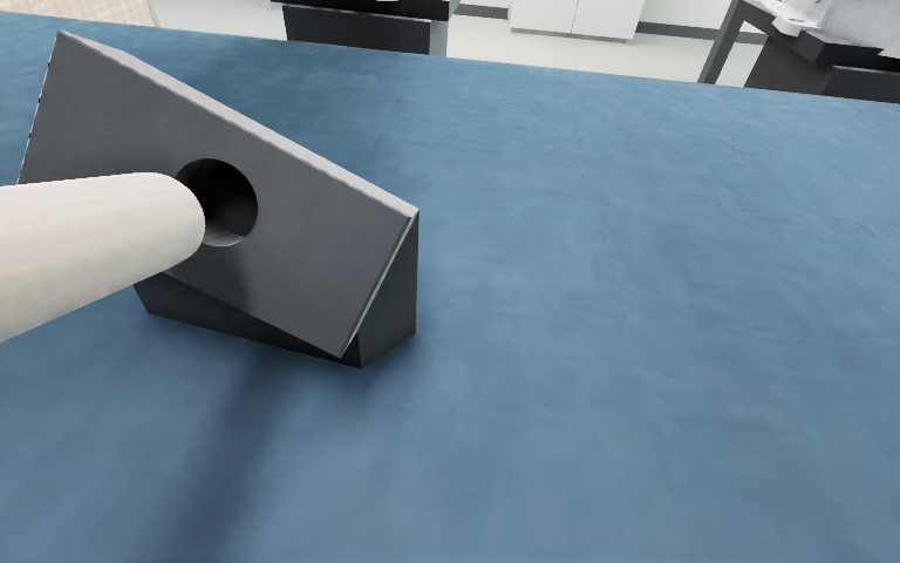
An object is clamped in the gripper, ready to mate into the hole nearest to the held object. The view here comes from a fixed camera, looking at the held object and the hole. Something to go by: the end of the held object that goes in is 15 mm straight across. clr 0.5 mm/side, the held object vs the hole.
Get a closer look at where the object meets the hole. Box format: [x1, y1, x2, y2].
[20, 0, 370, 350]
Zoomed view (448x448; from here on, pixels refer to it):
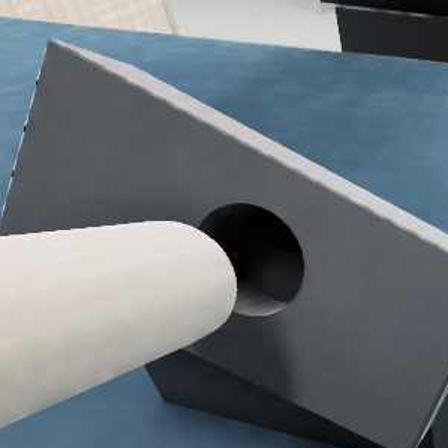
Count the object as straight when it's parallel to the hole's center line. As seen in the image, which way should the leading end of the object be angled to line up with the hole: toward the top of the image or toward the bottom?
bottom
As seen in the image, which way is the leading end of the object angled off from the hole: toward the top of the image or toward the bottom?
top
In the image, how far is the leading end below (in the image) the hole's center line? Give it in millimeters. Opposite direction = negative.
1.0
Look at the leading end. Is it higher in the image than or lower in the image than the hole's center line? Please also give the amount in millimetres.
1.0 mm lower
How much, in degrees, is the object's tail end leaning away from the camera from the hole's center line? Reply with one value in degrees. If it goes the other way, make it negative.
1
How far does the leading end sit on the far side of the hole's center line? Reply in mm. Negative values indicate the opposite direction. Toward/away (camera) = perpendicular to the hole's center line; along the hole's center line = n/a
3.1
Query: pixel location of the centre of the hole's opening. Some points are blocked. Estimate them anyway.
[248, 260]
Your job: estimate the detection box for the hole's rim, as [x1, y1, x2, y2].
[192, 203, 304, 315]
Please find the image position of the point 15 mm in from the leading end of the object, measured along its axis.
[94, 299]
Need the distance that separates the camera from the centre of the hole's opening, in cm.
9.3 cm
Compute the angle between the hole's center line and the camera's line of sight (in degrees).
29
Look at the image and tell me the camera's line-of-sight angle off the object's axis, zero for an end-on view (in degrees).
35
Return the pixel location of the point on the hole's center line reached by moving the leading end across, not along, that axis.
[210, 266]
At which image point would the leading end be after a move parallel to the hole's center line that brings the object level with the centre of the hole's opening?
[229, 271]
